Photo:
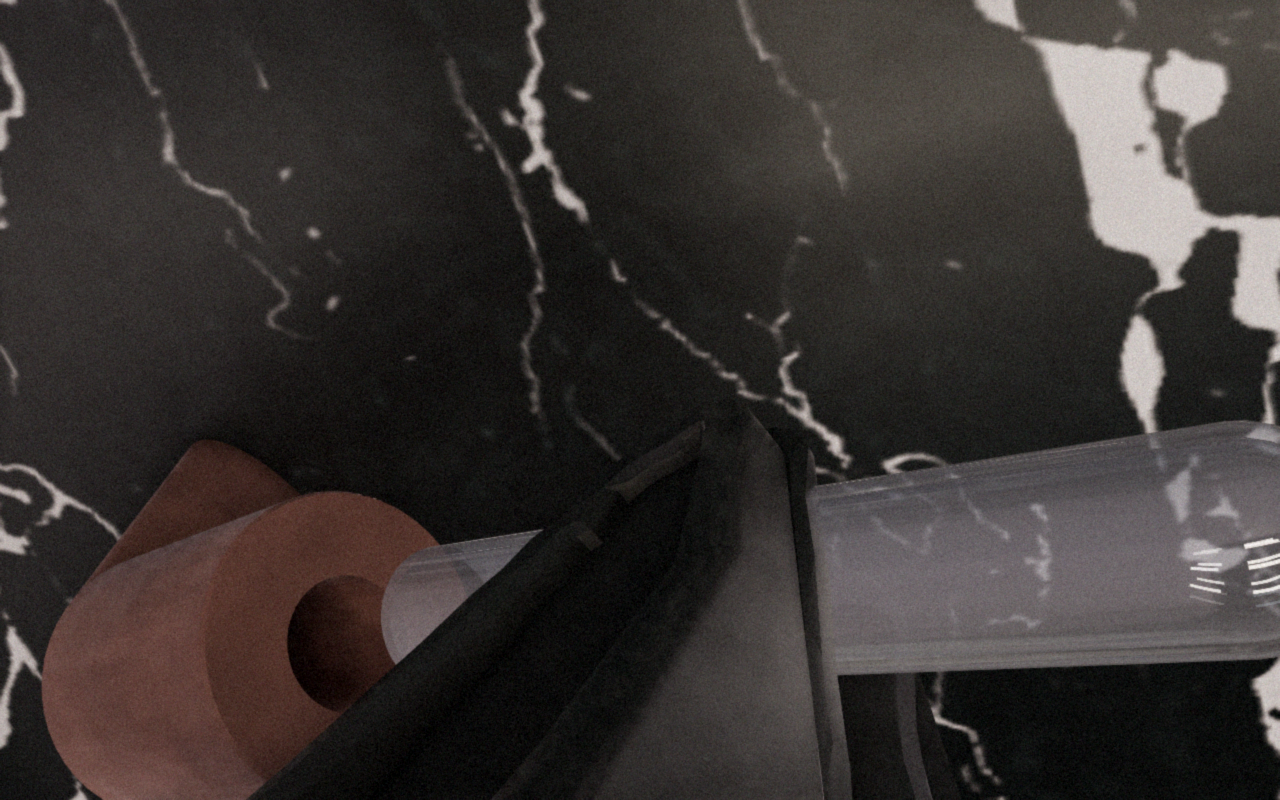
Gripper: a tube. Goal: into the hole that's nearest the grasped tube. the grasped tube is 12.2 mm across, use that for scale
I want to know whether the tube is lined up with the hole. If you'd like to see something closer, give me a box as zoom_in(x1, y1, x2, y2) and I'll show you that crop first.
zoom_in(160, 400, 560, 800)
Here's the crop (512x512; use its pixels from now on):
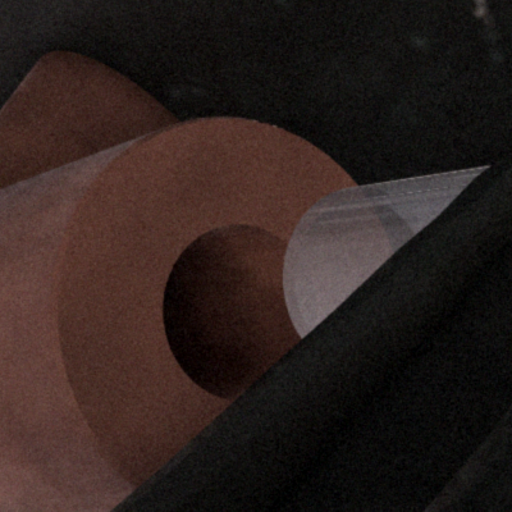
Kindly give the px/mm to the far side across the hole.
11.9
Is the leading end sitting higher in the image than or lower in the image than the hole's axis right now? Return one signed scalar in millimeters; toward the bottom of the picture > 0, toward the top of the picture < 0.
-0.5
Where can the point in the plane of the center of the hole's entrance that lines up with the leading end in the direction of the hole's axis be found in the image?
[219, 310]
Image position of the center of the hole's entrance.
[242, 311]
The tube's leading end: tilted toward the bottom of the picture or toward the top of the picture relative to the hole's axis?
Up
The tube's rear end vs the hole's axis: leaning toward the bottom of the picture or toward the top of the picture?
Down
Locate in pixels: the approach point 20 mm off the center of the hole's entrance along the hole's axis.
[394, 278]
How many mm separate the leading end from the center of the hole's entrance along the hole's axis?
19.0 mm
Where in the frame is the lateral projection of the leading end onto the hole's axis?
[386, 280]
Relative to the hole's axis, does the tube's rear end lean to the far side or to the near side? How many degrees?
1° to the near side
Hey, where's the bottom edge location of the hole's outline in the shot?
[259, 398]
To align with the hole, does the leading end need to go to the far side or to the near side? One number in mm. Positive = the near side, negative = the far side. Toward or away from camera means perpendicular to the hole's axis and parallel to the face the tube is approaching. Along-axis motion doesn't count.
-1.9
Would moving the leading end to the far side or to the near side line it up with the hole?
Far side
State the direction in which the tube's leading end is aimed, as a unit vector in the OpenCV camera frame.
[-0.66, 0.16, 0.74]
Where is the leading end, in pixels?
[362, 278]
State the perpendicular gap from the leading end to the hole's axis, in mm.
1.9
